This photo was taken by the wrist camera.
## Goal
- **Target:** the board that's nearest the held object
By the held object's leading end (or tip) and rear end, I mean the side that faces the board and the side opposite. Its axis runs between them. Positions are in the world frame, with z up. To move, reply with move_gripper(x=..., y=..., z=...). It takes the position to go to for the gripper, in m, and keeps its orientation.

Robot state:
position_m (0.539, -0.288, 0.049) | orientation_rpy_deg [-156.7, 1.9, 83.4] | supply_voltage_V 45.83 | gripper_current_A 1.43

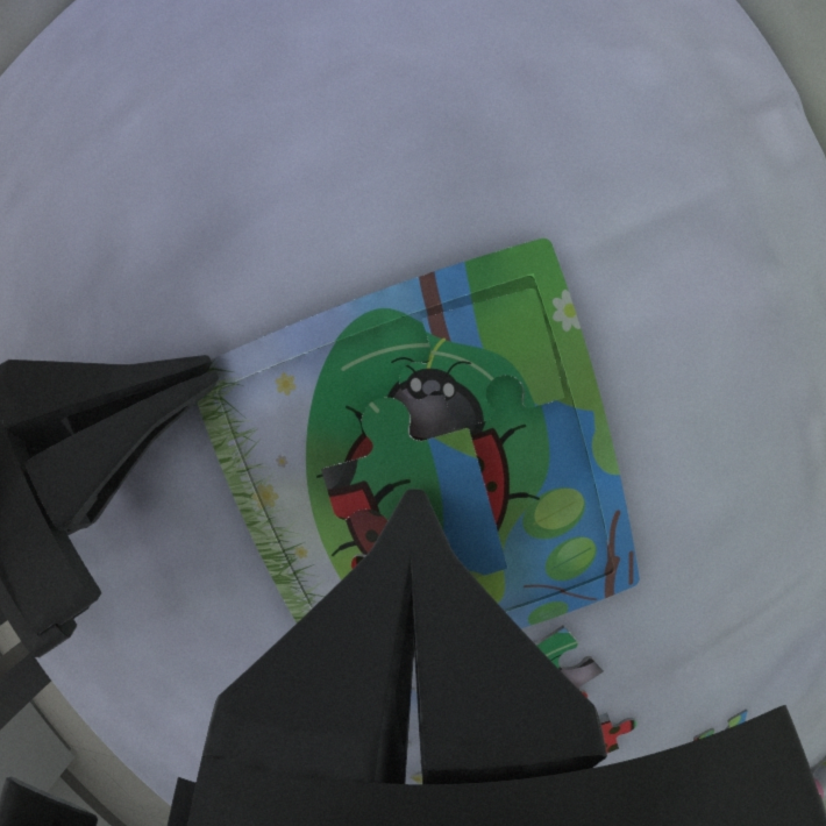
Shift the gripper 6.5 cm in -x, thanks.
move_gripper(x=0.474, y=-0.288, z=0.049)
